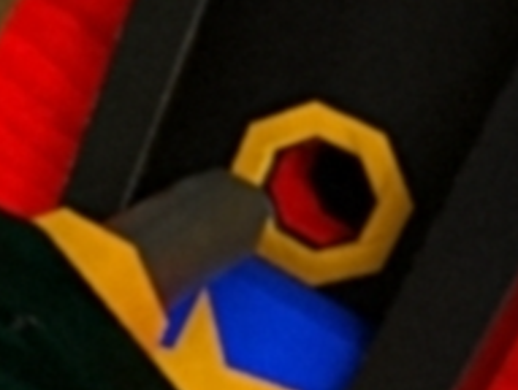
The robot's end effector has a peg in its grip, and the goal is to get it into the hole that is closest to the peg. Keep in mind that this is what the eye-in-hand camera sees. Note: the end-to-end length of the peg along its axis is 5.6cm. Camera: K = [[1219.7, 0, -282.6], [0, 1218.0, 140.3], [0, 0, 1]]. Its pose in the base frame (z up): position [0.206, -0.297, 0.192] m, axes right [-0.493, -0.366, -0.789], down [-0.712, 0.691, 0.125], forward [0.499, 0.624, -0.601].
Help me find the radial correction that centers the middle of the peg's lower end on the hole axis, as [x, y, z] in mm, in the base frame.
[-2.5, -2.4, 0.0]
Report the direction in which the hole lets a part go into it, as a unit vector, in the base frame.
[0.00, 0.00, -1.00]
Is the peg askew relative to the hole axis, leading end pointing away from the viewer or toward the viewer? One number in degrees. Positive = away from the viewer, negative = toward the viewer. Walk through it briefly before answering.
Leading end at [233, 206]
20 mm back along its center line: [133, 267]
If it were straight, that would be at [116, 241]
The difference has a component of 5.2 px toward the viewer
At about 9.18 px/mm, that's 5.2 / 9.18 = 0.6 mm
Its tail end leans asin(0.6 / 20) = 2° that way, so its leading end points away from the viewer
So: +2
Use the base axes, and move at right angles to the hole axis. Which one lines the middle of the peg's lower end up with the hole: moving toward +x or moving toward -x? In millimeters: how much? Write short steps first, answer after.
Move toward the bottom of the picture ≈ 1.2 mm, along [-0.90, 0.44, 0.00]
Move away from the viewer ≈ -3.2 mm, along [0.44, 0.90, 0.00]
x: 1.2 × -0.9 + -3.2 × 0.44 = -2.5 mm
So: -x, 2.5 mm
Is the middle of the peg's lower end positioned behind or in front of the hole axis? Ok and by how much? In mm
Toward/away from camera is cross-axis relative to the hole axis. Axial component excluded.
Behind, 3.2 mm
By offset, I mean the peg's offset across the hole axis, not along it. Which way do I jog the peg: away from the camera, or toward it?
toward
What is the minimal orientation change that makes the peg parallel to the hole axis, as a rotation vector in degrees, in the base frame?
[2, 8, 0]
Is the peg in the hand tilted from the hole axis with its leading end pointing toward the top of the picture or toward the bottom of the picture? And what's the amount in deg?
Up, 8°
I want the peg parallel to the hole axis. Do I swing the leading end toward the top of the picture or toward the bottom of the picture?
Down
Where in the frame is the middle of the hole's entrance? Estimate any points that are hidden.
[313, 194]
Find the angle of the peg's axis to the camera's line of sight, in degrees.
31°
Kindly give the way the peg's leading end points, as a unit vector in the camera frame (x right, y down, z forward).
[0.73, -0.24, 0.64]
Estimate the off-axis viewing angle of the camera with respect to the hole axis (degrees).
28°
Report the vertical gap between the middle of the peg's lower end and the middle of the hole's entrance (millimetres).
9.5 mm
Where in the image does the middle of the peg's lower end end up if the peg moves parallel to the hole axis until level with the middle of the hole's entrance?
[281, 192]
